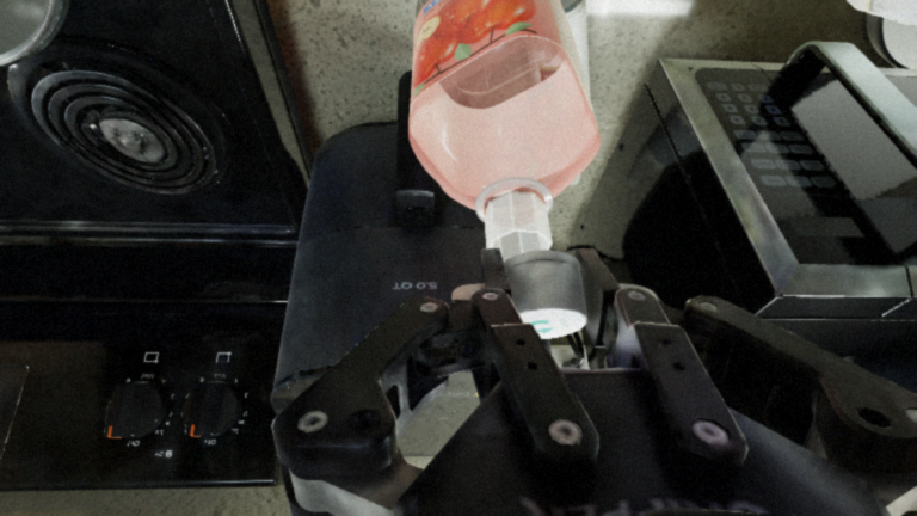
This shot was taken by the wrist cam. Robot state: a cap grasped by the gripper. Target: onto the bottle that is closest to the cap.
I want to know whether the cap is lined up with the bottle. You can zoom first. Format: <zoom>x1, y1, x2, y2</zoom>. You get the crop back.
<zoom>450, 180, 630, 360</zoom>
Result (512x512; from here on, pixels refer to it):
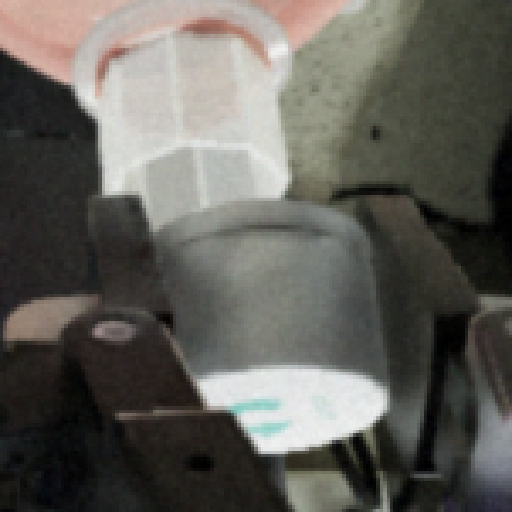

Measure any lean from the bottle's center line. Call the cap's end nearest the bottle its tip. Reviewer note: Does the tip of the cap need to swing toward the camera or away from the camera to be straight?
The tip needs to swing 4° away from the camera.

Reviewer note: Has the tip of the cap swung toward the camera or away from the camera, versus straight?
The tip has swung 4° toward the camera.

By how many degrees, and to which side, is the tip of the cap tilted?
2° to the right

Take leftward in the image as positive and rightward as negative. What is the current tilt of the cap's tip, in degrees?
-2°

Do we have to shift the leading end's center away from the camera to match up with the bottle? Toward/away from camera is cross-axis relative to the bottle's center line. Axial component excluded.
No

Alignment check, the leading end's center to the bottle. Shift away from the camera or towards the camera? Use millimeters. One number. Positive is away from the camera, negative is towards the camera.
-2.2

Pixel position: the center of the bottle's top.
[195, 195]

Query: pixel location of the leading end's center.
[252, 255]

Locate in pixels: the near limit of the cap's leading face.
[245, 196]

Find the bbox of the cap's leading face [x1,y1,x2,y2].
[138, 195, 369, 306]

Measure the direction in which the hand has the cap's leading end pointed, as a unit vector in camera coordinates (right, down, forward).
[-0.01, -0.86, 0.50]

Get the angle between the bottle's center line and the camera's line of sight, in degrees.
55 degrees

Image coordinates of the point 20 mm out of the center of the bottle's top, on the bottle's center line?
[211, 320]

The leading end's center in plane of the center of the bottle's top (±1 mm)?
No

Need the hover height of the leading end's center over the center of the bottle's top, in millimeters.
9.6 mm

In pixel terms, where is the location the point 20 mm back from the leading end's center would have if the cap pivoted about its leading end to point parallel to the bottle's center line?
[272, 388]

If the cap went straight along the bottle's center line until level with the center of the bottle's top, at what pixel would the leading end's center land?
[243, 197]

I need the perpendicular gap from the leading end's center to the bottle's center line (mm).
6.9 mm
